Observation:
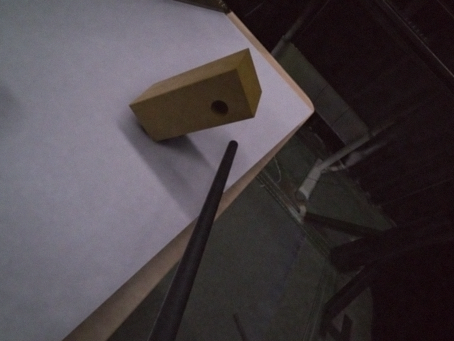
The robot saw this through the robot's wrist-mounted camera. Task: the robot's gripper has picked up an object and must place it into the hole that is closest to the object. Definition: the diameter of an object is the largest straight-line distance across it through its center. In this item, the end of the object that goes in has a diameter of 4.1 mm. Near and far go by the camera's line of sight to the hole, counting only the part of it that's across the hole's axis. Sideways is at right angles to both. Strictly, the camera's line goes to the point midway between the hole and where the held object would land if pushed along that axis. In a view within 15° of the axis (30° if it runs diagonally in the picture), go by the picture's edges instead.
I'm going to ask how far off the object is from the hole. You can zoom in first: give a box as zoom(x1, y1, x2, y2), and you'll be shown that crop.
zoom(160, 100, 280, 220)
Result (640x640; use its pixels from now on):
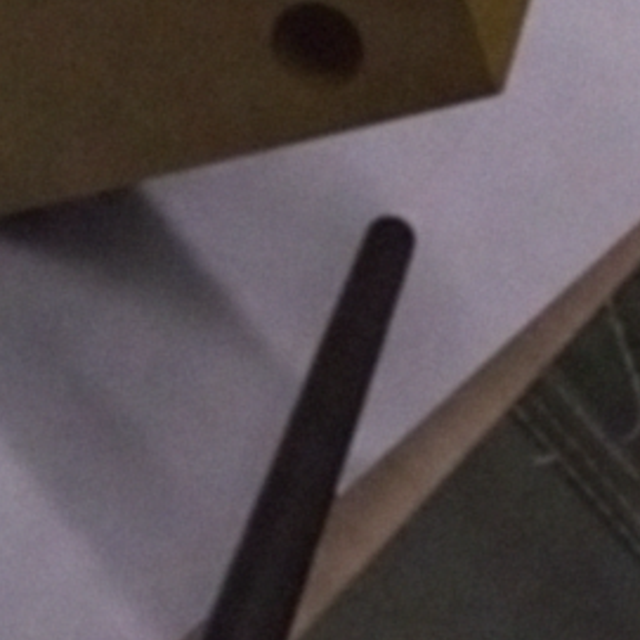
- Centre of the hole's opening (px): (317, 47)
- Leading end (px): (393, 230)
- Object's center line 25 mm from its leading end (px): (305, 469)
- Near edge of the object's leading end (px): (403, 211)
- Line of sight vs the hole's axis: 31.5°
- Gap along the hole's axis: 2 mm
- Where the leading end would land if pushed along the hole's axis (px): (397, 218)
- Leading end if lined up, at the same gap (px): (311, 58)

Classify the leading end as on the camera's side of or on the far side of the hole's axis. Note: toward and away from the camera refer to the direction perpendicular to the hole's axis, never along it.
Far side

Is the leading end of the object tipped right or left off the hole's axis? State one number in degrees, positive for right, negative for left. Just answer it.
0.0

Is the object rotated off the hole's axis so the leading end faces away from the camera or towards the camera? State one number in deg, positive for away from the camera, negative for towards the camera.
1.0
